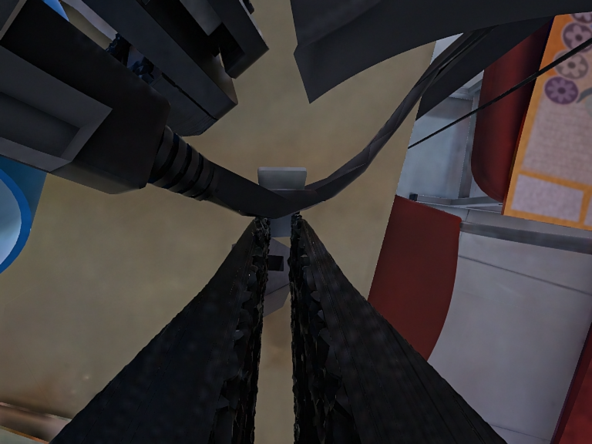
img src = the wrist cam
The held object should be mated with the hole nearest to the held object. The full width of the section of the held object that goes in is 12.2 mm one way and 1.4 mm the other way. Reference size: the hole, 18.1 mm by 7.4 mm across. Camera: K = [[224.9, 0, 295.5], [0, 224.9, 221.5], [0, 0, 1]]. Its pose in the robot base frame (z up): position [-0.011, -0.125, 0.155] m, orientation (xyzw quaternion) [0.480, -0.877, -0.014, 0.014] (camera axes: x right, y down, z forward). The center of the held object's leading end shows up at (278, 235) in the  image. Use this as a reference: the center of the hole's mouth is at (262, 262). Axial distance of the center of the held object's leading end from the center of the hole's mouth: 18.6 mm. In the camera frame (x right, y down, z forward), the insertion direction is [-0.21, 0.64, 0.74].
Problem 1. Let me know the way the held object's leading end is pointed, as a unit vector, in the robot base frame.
[-0.47, 0.41, -0.78]
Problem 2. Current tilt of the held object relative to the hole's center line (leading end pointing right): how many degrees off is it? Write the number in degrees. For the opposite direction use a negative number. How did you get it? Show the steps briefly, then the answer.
Leading end at (278, 235)
30 mm back along its center line: (283, 172)
If it were straight, that would be at (296, 167)
The difference has a component of 11.8 px left
At about 3.91 px/mm, that's 11.8 / 3.91 = 3.0 mm
Its rear end leans asin(3.0 / 30) = 6° that way, so its leading end points right
Answer: 6
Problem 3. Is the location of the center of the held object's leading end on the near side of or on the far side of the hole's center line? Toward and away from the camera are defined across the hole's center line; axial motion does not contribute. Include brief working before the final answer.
Leading end at (278, 235), hole at (262, 262)
Gap along the axis ≈ 18.6 mm
Pushed straight in, it lands at (272, 262)
Its miss has a component of 1.7 px to the far side
Scale that way ≈ 2.09 px/mm
Offset = 1.7 / 2.09 = 0.8 mm
Answer: far side
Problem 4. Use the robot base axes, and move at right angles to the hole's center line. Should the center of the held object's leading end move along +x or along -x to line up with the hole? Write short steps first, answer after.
Move right ≈ -4.1 mm, along [-0.71, -0.70, -0.07]
Move to the far side ≈ -0.8 mm, along [0.54, -0.47, -0.70]
x: -4.1 × -0.71 + -0.8 × 0.54 = 2.5 mm
Answer: +x
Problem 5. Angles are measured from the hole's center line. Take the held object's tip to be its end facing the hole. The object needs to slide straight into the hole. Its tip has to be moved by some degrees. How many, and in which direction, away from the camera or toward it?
6 degrees, toward the camera.
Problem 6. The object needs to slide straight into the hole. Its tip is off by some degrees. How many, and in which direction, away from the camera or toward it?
6 degrees, away from the camera.
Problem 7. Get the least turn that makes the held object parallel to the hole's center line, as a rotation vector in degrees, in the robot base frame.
[7, 1, -4]
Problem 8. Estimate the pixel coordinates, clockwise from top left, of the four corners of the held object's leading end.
(262, 234), (294, 233), (295, 236), (262, 238)
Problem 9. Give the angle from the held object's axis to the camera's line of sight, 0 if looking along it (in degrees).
32°
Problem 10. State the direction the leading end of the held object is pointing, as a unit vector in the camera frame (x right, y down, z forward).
[-0.10, 0.58, 0.81]
